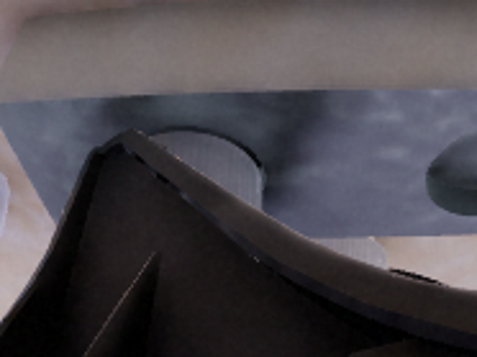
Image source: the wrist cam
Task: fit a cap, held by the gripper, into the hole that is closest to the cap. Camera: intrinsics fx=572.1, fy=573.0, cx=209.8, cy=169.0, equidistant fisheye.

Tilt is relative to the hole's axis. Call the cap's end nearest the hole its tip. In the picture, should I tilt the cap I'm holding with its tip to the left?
No
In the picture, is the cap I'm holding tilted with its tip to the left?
Yes
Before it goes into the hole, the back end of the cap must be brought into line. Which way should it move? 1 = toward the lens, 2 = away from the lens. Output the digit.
2
